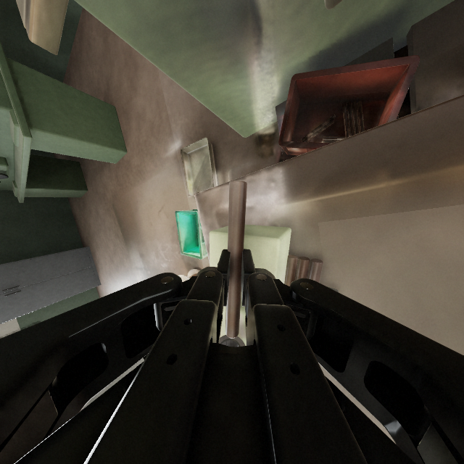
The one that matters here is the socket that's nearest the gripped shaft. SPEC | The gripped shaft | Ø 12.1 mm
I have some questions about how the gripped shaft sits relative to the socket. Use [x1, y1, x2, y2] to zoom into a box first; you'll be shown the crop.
[180, 290, 280, 390]
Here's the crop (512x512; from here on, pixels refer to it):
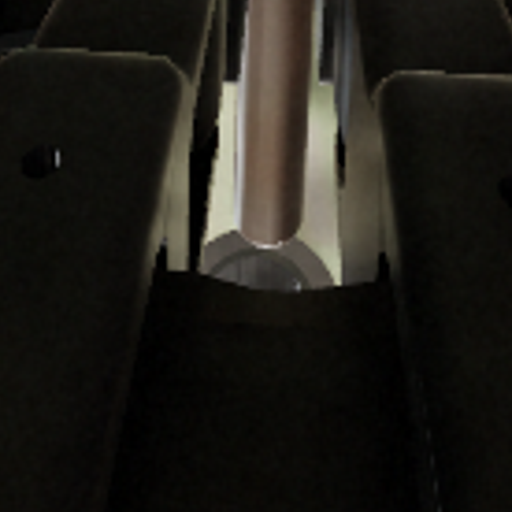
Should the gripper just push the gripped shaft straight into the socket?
Yes. It's lined up and straight, so push it straight in.
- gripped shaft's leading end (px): [268, 216]
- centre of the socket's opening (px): [255, 306]
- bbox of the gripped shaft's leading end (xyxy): [232, 185, 303, 250]
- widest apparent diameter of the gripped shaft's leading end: 71 px
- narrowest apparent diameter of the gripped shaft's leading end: 64 px
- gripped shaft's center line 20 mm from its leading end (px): [272, 117]
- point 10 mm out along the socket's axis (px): [256, 261]
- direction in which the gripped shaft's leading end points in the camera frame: [-0.03, 0.98, 0.22]
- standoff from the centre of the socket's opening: 18 mm
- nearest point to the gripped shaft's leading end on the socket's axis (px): [256, 222]
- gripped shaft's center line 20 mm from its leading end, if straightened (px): [270, 118]
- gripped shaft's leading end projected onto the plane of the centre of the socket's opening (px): [266, 300]
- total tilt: 1.4°
